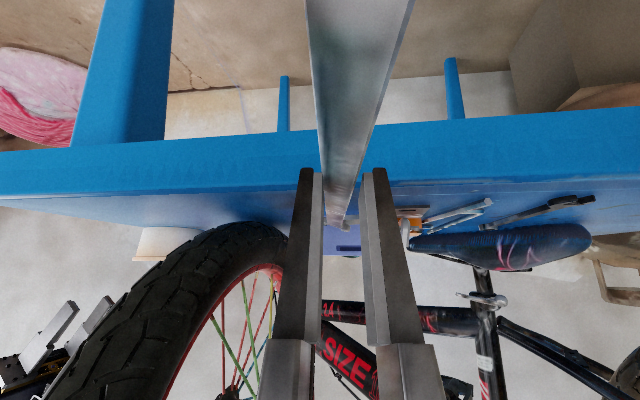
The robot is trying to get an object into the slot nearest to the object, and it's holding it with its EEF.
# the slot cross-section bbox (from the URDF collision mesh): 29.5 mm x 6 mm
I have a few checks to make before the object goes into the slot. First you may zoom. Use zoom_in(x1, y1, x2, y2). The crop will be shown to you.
zoom_in(270, 180, 380, 290)
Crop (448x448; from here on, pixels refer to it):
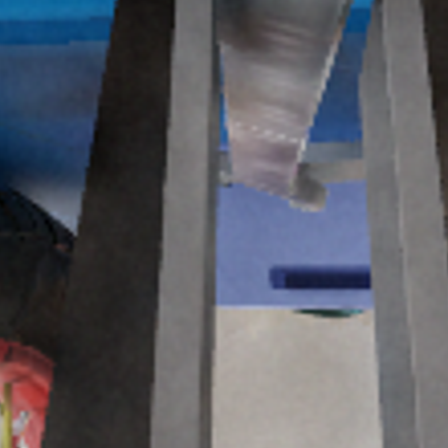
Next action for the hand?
Tilt the object's tail end 8° to the left, pivoting on its leading end. Roll it 17° anticlockwise, as seen from its tail end. Shift the object 11.4 mm to the right and 18.2 mm toward the bottom of the picture. Then slide it straight in.
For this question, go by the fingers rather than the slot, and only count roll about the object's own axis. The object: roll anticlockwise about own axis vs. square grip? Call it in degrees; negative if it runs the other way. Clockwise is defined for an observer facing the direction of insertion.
-17
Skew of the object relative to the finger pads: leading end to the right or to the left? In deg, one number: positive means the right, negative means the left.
0
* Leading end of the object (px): (261, 187)
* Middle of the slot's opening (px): (325, 278)
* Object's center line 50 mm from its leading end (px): (265, 155)
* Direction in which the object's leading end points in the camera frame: [0.04, 0.22, 0.98]
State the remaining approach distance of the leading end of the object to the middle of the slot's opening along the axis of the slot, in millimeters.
Can't tell exactly when looking along the axis: roughly 40 to 68 mm. A side view would settle it.
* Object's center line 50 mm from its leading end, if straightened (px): (228, 150)
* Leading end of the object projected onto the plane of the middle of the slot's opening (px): (281, 209)
